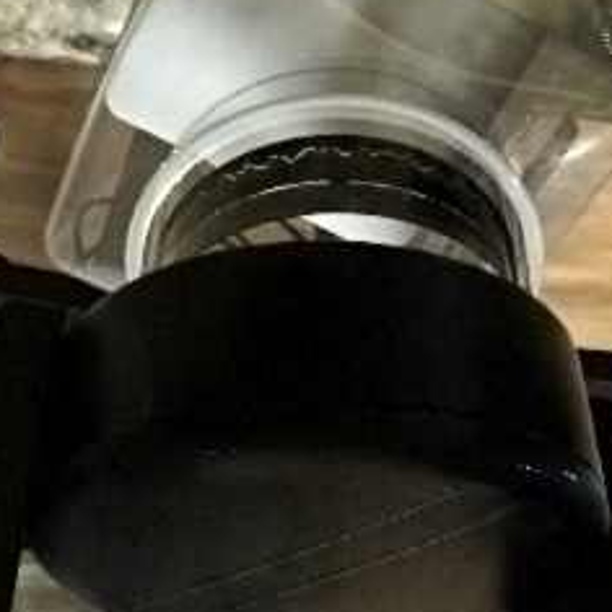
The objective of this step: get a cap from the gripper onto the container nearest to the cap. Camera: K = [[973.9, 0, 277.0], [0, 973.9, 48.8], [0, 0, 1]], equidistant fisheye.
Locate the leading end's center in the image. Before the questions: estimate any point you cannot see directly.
(316, 406)
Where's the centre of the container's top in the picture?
(335, 365)
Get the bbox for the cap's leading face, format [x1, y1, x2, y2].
[54, 237, 577, 513]
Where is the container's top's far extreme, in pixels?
(334, 487)
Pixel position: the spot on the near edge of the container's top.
(337, 201)
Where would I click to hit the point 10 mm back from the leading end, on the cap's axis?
(317, 490)
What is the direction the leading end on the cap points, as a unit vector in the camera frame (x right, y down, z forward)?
[0.02, -0.61, 0.79]
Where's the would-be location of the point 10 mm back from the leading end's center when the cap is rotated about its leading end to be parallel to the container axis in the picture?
(315, 480)
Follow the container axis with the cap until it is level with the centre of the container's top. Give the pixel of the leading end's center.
(318, 320)
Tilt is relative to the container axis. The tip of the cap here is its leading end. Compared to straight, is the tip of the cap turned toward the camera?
Yes
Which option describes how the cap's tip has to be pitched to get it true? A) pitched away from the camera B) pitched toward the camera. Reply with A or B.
A
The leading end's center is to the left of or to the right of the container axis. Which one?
left
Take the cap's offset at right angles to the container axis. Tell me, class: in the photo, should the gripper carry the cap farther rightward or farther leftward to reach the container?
It should carry it farther rightward.
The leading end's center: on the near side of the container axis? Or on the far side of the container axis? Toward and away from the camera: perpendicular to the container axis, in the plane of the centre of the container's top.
near side
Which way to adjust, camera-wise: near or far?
Far.
